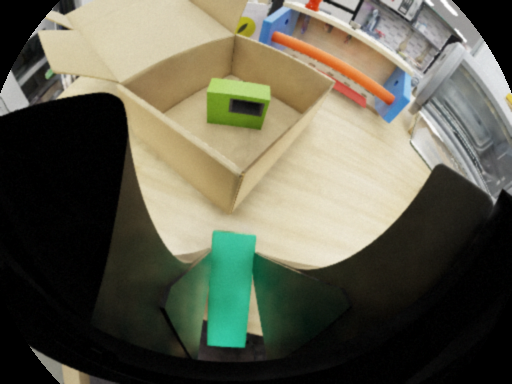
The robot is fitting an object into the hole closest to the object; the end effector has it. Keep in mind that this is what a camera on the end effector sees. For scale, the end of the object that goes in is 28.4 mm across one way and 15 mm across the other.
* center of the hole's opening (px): [246, 107]
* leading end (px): [234, 232]
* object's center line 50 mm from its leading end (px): [228, 299]
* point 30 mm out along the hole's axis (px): [243, 128]
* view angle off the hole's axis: 40°
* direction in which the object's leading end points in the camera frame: [0.10, -0.99, 0.13]
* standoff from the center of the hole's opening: 0.1240 m
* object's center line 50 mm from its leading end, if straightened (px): [230, 306]
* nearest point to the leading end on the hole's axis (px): [234, 232]
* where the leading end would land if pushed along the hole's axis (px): [245, 107]
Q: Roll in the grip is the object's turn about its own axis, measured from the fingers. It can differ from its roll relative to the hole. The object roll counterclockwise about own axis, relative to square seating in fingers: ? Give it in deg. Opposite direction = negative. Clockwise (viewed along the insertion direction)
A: 2
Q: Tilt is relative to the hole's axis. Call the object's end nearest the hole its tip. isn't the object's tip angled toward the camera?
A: yes
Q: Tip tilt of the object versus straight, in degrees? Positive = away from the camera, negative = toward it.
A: -18°
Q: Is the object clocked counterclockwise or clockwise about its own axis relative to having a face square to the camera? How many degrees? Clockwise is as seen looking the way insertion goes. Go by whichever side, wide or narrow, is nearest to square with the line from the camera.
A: clockwise, 2°
